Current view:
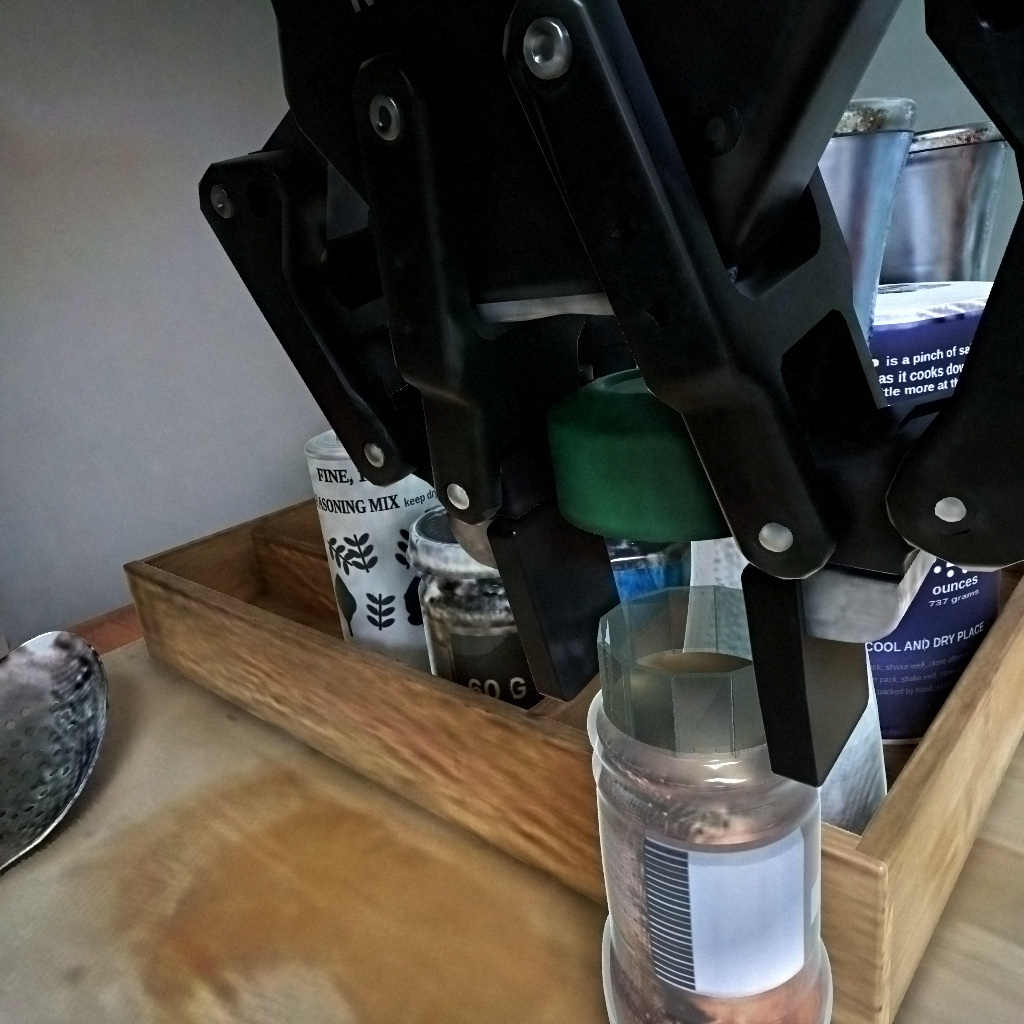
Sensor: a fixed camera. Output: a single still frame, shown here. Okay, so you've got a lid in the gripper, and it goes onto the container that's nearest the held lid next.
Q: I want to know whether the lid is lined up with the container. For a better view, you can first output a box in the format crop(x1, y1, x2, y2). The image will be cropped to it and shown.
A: crop(380, 340, 890, 850)
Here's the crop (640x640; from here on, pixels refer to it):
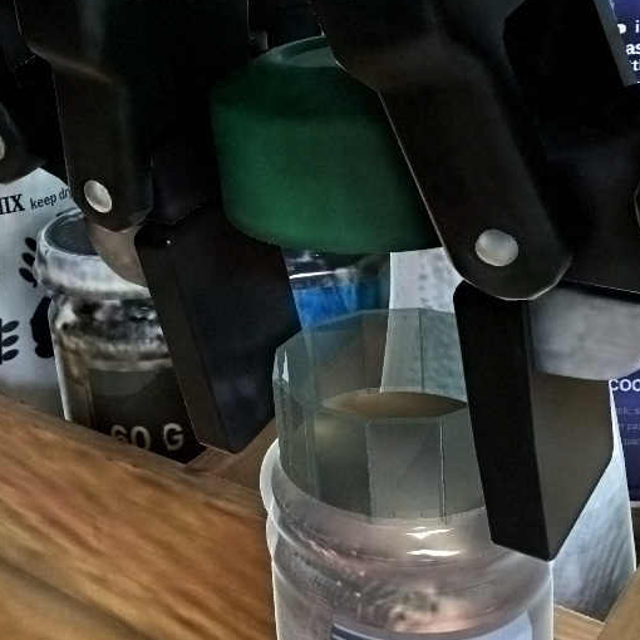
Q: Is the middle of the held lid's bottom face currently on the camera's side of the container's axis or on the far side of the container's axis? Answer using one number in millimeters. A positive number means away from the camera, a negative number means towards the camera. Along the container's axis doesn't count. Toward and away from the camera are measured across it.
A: -2
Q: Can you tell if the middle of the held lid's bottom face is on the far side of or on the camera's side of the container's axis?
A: camera's side
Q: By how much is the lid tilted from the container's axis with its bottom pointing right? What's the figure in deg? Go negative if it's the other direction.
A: 0
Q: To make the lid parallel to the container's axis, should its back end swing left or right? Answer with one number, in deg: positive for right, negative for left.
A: 0
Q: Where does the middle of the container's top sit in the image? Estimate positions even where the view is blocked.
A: (396,359)
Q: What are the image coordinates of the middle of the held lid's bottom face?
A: (379,197)
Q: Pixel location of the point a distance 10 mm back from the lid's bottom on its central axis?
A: (375,121)
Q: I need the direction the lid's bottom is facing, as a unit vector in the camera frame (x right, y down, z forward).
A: [0.12, 0.94, 0.31]
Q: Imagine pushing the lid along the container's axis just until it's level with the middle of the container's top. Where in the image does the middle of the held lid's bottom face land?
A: (389,368)
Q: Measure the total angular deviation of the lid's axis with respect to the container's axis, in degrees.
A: 0 degrees
